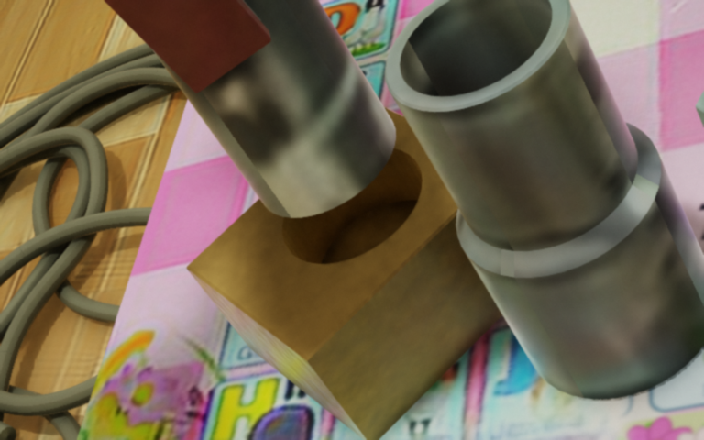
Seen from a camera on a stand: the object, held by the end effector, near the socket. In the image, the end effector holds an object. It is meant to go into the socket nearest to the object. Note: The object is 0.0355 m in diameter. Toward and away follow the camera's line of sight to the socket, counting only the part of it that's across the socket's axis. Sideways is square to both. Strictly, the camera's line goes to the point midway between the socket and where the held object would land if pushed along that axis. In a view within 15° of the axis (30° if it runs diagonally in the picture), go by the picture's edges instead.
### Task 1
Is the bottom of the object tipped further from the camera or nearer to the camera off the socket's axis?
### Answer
Nearer
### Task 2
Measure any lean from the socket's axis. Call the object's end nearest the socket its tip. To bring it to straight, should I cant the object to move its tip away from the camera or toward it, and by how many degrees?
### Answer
Tip away from the camera, 2°
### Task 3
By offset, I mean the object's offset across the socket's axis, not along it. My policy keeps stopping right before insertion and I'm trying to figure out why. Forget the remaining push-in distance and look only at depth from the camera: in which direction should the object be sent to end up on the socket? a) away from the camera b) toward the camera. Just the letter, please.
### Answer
b
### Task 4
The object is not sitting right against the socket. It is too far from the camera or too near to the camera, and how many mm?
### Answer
Too far from the camera, by 3.3 mm.
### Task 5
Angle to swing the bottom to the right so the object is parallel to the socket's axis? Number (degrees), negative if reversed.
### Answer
0
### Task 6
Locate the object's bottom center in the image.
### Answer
(327, 161)
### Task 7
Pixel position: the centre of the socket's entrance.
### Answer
(351, 203)
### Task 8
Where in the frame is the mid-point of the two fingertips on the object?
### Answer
(220, 6)
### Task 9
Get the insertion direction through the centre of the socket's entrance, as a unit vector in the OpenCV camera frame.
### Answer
[0.43, 0.65, 0.62]
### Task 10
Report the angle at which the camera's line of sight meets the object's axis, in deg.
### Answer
56
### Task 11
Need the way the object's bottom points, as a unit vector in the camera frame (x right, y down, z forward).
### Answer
[0.45, 0.67, 0.59]
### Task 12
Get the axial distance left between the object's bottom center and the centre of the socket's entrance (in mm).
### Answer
11.9
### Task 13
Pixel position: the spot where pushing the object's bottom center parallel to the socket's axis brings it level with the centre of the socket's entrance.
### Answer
(349, 194)
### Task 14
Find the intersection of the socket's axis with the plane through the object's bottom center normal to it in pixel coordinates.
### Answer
(328, 169)
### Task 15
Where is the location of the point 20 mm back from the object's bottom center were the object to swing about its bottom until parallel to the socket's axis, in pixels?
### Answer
(287, 100)
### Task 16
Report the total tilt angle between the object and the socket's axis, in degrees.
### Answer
2
